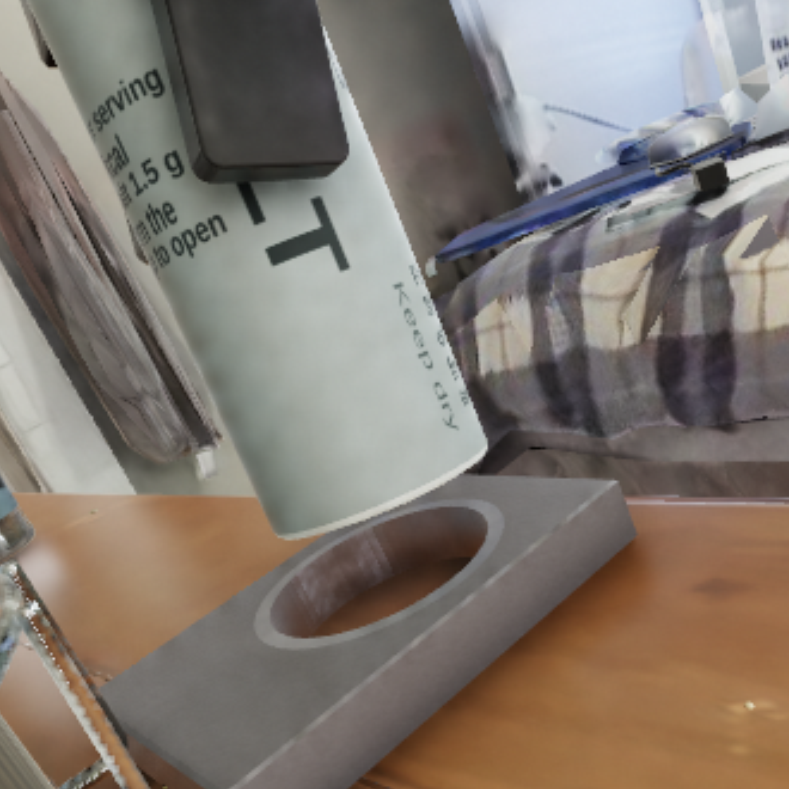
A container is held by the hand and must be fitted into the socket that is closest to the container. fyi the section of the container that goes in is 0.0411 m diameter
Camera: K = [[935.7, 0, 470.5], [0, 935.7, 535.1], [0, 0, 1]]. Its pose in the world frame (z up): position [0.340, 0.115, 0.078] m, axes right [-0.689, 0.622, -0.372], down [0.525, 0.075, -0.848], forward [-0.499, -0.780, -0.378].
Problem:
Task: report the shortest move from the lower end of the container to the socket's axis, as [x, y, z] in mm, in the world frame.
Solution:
[3.0, -9.0, 0.0]

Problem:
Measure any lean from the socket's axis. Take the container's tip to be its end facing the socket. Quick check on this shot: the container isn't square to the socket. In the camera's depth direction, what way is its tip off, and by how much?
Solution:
Toward the camera, 9°

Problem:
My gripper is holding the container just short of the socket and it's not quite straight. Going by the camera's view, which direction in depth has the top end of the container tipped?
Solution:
Away from the camera

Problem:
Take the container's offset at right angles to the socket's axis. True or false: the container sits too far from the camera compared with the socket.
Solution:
False

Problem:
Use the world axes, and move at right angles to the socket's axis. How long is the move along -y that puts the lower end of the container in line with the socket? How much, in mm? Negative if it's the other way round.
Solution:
9.0

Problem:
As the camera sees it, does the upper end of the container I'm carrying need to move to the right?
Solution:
No

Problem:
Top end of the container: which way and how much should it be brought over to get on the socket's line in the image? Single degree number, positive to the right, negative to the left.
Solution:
-2°

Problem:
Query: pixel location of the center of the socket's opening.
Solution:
(377, 567)

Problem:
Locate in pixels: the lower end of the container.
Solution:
(383, 492)

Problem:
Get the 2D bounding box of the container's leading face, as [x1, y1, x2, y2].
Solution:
[277, 446, 489, 542]

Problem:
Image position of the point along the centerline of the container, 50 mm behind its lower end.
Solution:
(264, 218)

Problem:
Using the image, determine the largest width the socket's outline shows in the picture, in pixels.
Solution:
239 px

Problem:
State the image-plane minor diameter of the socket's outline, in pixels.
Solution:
88 px

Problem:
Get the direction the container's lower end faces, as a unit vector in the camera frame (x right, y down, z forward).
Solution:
[0.37, 0.90, 0.23]

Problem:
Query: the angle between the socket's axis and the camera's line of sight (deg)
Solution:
68 degrees

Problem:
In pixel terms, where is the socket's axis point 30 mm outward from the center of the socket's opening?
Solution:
(308, 426)

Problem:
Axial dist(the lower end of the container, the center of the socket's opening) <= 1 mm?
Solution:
No

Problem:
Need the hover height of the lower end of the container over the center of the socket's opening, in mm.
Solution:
15.1 mm

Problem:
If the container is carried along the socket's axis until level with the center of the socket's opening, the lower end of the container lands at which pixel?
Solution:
(416, 563)

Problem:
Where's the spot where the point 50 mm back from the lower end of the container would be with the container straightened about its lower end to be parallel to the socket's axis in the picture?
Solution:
(254, 218)

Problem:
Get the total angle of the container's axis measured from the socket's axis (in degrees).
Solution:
9 degrees
